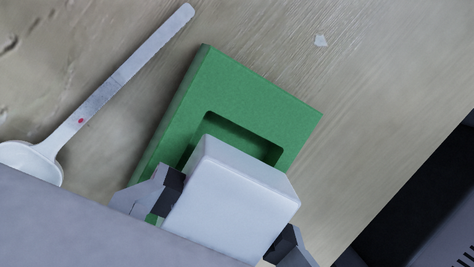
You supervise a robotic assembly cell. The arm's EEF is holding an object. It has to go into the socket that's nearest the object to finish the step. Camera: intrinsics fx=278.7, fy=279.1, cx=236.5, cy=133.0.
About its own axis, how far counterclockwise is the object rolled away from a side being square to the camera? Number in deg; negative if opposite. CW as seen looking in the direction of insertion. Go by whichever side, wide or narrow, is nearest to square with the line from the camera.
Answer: -34.8
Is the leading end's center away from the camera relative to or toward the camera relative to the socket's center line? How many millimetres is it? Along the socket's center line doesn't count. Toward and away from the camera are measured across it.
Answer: Away, 6.7 mm
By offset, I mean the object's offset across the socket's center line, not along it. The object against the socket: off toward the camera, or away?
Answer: away
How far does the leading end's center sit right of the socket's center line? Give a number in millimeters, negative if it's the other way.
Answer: -6.3
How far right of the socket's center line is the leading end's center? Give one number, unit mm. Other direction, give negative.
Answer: -6.3
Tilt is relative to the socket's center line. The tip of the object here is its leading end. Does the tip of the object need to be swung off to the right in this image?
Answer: No.
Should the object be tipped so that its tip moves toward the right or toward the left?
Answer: Its tip should move toward the left.
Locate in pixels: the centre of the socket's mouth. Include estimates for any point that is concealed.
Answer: x=225, y=169
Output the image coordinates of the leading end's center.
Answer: x=223, y=191
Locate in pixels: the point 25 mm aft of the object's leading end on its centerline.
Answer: x=225, y=218
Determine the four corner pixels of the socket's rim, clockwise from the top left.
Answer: x=207, y=109, x=285, y=149, x=240, y=219, x=162, y=190
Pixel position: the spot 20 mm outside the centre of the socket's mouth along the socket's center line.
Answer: x=232, y=184
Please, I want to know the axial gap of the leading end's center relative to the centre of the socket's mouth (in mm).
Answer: 12.4 mm
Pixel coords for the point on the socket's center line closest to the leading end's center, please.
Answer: x=229, y=178
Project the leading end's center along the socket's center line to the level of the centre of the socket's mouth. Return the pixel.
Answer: x=219, y=181
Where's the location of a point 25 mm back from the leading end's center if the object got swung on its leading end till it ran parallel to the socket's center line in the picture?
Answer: x=232, y=217
